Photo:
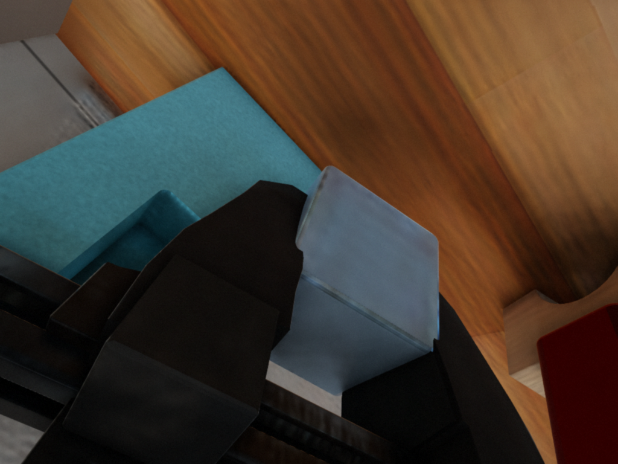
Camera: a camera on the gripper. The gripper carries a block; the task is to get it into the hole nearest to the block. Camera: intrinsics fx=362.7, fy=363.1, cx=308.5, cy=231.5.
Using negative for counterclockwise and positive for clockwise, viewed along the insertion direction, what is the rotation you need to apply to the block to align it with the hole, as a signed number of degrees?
+6°

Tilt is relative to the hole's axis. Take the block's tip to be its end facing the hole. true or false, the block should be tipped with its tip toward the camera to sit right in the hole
true

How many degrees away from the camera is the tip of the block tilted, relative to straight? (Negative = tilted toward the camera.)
6°

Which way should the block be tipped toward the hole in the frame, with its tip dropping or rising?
rising

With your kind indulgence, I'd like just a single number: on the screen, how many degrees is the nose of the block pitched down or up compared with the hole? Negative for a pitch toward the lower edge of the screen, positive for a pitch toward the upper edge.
-9°

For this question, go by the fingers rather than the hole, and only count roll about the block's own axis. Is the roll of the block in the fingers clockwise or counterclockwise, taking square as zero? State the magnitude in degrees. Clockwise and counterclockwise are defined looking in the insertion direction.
clockwise, 1 deg

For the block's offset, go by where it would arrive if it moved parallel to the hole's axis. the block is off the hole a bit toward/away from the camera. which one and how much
away, 20 mm

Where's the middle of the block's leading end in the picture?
x=301, y=311

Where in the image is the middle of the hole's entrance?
x=179, y=279

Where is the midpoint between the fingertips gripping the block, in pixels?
x=329, y=273

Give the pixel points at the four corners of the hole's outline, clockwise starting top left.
x=44, y=281, x=165, y=186, x=266, y=278, x=196, y=396

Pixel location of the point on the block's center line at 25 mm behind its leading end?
x=364, y=260

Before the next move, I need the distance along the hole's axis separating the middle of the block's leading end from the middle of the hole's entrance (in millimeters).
4 mm

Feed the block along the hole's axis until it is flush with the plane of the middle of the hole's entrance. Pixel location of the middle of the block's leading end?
x=289, y=317
